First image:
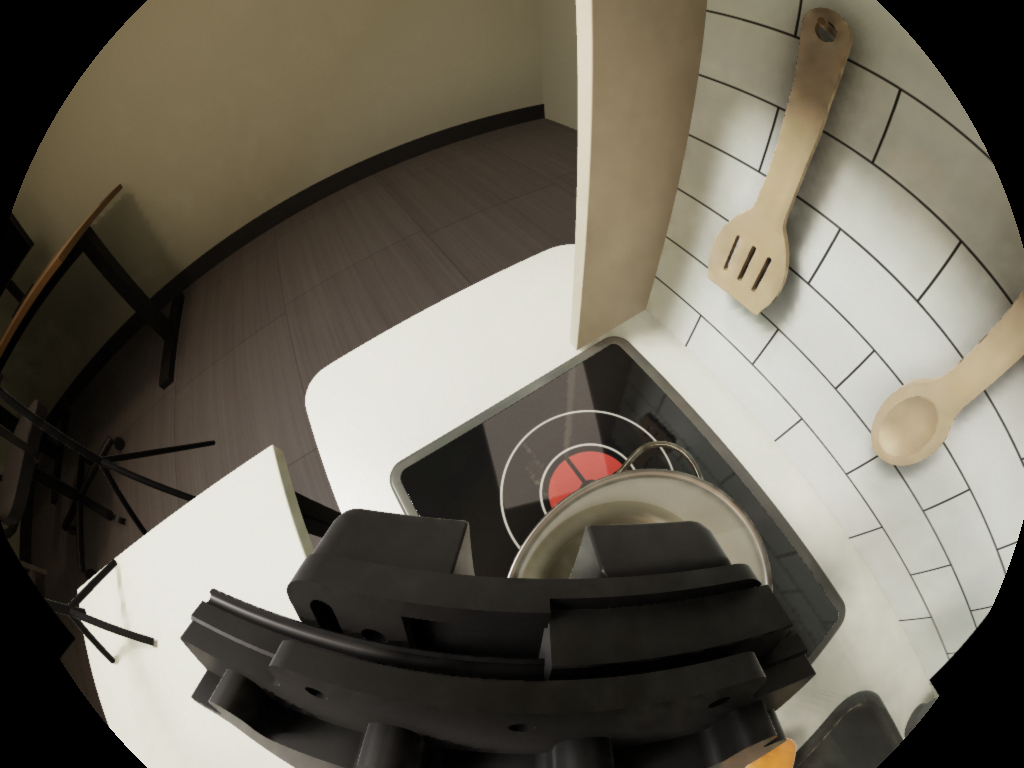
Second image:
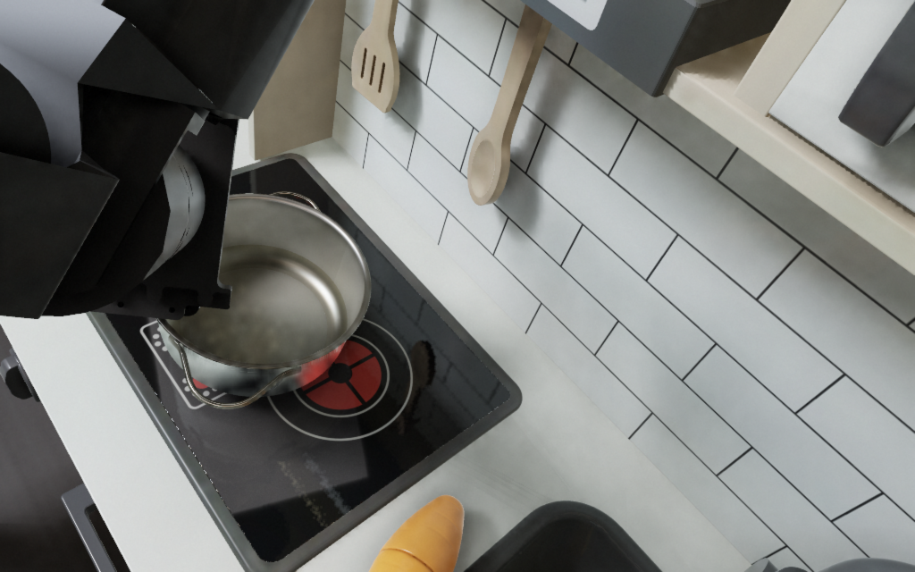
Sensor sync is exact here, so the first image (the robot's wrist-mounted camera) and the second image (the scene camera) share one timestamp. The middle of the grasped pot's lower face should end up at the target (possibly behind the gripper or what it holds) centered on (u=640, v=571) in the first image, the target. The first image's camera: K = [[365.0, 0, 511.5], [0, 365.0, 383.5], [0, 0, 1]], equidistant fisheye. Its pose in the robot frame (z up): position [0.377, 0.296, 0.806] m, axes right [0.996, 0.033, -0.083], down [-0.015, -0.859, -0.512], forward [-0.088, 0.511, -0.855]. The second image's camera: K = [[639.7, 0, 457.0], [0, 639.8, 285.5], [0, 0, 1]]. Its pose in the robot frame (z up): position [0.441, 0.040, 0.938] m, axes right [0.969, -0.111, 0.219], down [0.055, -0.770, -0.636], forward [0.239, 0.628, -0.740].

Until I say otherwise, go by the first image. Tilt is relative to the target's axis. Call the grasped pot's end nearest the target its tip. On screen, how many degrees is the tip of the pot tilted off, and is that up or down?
3°, up
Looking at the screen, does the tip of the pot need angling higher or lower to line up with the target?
Lower
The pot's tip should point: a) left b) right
b
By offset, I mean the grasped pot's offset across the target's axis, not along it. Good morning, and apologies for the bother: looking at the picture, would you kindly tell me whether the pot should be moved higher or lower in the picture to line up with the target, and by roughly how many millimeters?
Higher, by 15.4 mm
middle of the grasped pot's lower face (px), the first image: (618, 601)
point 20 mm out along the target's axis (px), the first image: (649, 569)
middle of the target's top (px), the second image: (282, 314)
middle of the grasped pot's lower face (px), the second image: (256, 324)
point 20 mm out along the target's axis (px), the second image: (283, 294)
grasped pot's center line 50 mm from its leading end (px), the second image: (263, 275)
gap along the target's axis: 9.8 mm
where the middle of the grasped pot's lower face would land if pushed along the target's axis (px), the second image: (256, 333)
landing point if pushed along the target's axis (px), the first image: (615, 600)
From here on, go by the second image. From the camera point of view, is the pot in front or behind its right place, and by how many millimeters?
In front, 14.9 mm
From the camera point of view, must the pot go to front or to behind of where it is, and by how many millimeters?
To behind, 14.9 mm
